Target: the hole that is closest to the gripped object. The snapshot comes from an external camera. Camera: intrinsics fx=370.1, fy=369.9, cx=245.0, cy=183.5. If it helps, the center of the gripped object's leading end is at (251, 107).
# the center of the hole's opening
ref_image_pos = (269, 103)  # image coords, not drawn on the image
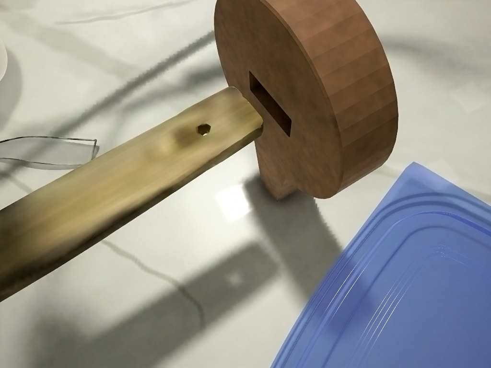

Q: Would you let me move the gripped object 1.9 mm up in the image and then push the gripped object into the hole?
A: No. That move goes the wrong way. Shift the gripped object 1.9 mm down in the image. Then guide it straight in.
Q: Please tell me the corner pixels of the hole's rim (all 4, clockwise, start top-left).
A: (248, 69), (291, 120), (289, 138), (250, 89)
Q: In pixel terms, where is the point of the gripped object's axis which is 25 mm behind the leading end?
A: (190, 141)
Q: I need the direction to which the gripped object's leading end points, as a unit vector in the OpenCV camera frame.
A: [0.85, -0.50, 0.17]
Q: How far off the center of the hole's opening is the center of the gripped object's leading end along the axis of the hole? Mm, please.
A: 6.5 mm
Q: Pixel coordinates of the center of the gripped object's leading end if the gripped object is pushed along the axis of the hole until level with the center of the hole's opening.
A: (266, 99)
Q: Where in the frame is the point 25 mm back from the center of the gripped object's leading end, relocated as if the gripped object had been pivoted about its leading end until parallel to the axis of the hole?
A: (190, 140)
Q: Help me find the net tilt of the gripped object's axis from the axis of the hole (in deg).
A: 2
